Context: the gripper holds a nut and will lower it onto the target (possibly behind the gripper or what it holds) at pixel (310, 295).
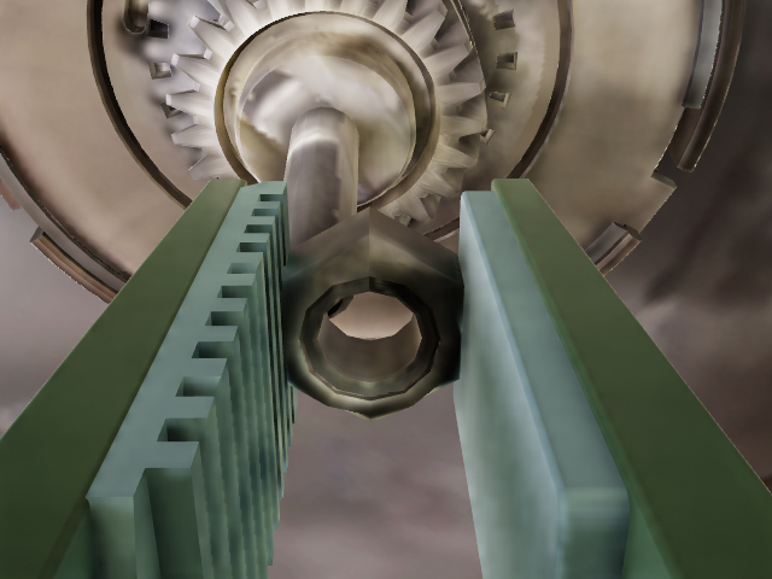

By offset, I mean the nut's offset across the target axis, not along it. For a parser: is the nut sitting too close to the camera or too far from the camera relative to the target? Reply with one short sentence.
It is too close to the camera.
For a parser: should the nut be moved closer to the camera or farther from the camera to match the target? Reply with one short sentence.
It should be moved farther from the camera.
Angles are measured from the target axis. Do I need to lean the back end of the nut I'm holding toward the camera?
No.
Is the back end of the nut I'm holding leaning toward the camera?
Yes.
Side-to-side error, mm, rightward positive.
6.1 mm
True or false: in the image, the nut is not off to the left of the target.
True
